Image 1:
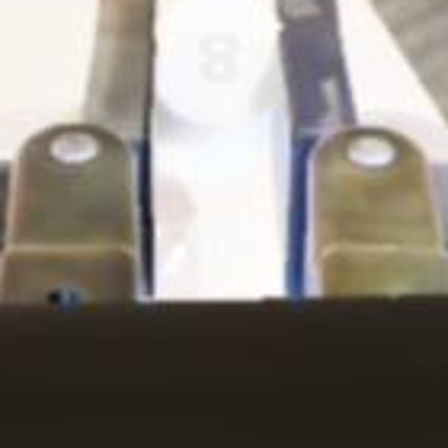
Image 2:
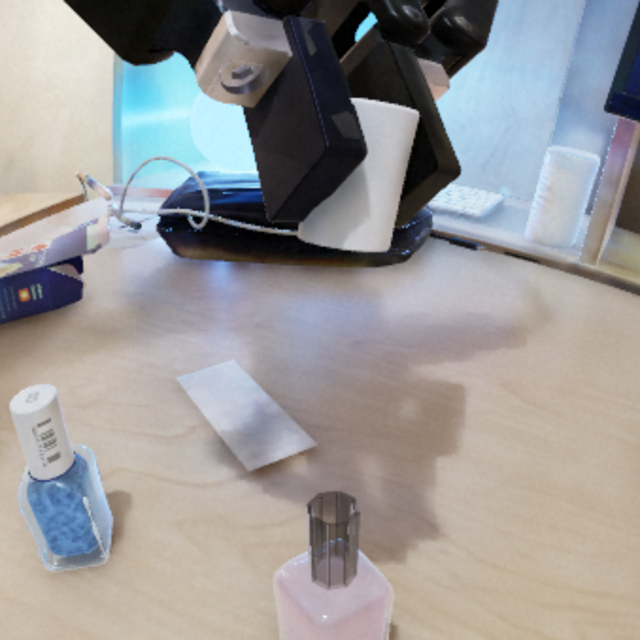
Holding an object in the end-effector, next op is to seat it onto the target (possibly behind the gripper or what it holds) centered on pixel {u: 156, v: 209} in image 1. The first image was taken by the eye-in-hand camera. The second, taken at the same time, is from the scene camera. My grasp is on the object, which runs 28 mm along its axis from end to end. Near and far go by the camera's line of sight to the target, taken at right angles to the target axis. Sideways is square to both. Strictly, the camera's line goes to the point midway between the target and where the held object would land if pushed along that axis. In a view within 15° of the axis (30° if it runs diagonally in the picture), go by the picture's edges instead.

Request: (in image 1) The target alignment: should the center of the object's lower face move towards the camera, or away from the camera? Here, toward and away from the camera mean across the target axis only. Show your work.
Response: Image 1: lower end at (212, 116), target at (156, 209)
Image 2: lower end at (343, 241), target at (333, 508)
Let g be the gap along the axis, d the offset away from image 1's camera, and s the offset to the right in image 1
s ≈ 0.5 mm
In image 1 it looks 14.4 mm out along the axis: 0.29 g + 0.96 d = 14.4
In image 2 it looks 50.8 mm out along the axis: 0.74 g - 0.67 d - 0.07 s = 50.8
Solving: g = 64.6 mm, d = -4.5 mm
Answer: Away

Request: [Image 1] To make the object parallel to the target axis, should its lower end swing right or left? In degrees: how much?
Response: Left, 6°

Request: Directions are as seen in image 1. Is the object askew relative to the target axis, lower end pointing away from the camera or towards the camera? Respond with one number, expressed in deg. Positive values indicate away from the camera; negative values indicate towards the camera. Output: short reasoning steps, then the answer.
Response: Lower end at (212, 116)
20 mm back along its center line: (216, 75)
If it were straight, that would be at (241, 66)
The difference has a component of 19.1 px towards the camera
At about 7.64 px/mm, that's 19.1 / 7.64 = 2.5 mm
Its back end leans asin(2.5 / 20) = 7° that way, so its lower end points away from the camera
Answer: 7
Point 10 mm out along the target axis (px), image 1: (164, 194)
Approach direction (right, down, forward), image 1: [-0.17, 0.31, 0.94]
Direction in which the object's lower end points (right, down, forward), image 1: [-0.02, 0.25, 0.97]
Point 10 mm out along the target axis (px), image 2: (333, 477)
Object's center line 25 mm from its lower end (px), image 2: (370, 116)
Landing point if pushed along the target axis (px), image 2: (329, 496)
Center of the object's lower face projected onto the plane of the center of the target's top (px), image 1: (147, 231)
